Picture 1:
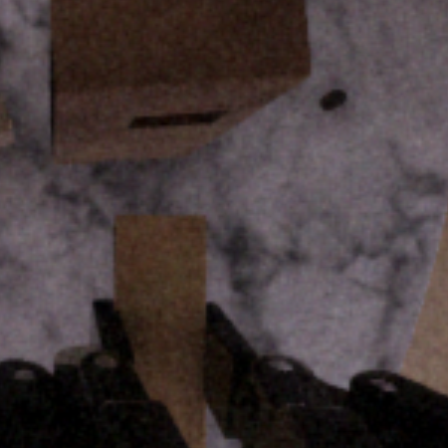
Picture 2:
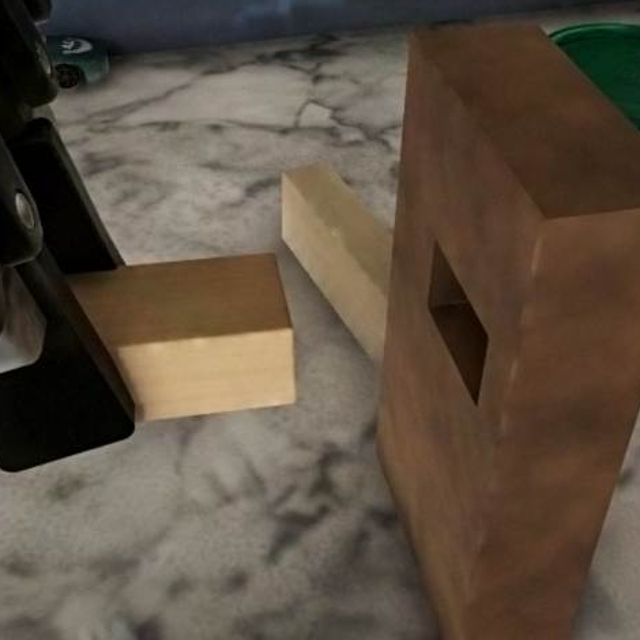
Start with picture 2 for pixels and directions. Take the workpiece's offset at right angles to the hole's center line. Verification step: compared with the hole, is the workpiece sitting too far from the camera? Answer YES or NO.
YES
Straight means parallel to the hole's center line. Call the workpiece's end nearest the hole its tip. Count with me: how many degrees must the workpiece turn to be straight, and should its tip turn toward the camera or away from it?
4 degrees, away from the camera.
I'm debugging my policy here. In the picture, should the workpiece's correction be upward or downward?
Downward
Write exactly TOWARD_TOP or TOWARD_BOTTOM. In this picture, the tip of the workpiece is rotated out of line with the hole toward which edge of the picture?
TOWARD_BOTTOM
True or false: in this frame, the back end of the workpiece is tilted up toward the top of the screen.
True
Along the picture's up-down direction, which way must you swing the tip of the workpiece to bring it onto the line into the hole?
Upward
